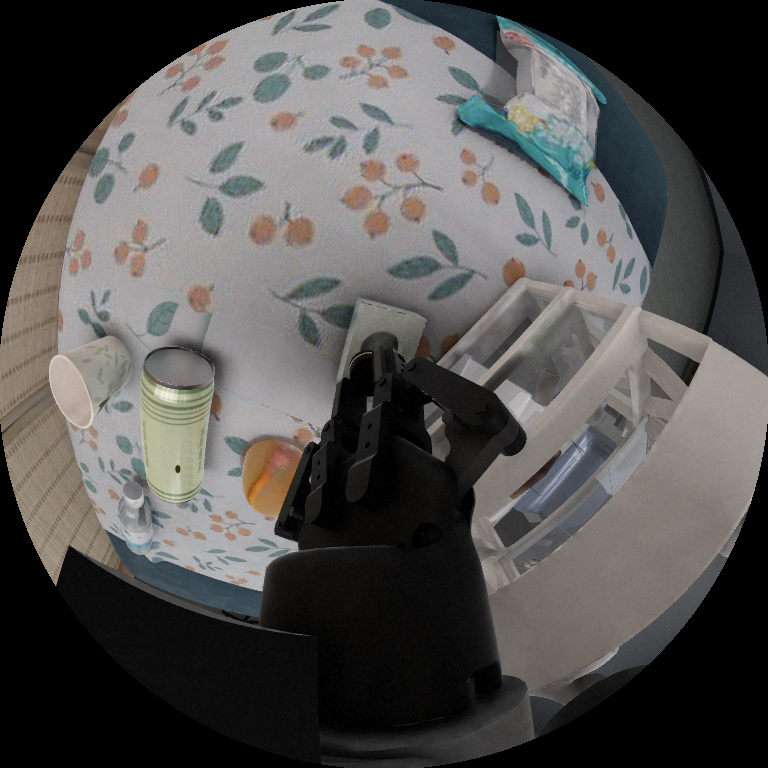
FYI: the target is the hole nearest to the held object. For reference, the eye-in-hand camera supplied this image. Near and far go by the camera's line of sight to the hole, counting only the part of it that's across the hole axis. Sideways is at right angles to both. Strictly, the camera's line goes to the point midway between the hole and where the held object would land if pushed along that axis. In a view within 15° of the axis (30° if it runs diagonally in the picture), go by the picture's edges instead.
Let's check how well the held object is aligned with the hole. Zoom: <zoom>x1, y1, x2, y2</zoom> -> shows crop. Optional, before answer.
<zoom>320, 310, 430, 420</zoom>
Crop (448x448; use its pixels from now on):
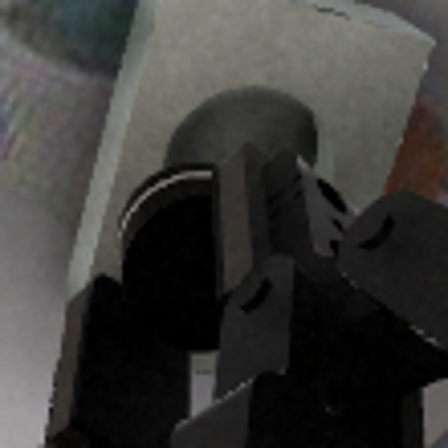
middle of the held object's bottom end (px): [191, 231]
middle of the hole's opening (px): [249, 171]
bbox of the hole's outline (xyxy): [163, 87, 333, 250]
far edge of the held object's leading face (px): [220, 292]
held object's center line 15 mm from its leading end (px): [203, 264]
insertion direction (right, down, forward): [-0.19, -0.43, 0.88]
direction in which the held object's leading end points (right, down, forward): [-0.19, -0.42, 0.89]
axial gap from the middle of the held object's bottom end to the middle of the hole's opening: 10.4 mm
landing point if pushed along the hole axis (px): [184, 210]
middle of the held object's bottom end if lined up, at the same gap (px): [260, 189]
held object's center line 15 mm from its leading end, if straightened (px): [203, 265]
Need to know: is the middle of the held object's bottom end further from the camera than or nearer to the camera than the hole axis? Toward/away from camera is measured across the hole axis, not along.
further
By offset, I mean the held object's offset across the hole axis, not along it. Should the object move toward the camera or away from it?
toward
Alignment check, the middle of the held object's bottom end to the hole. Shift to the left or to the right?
right
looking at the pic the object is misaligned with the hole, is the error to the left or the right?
to the left
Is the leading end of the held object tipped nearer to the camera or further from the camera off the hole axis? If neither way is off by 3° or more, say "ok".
ok
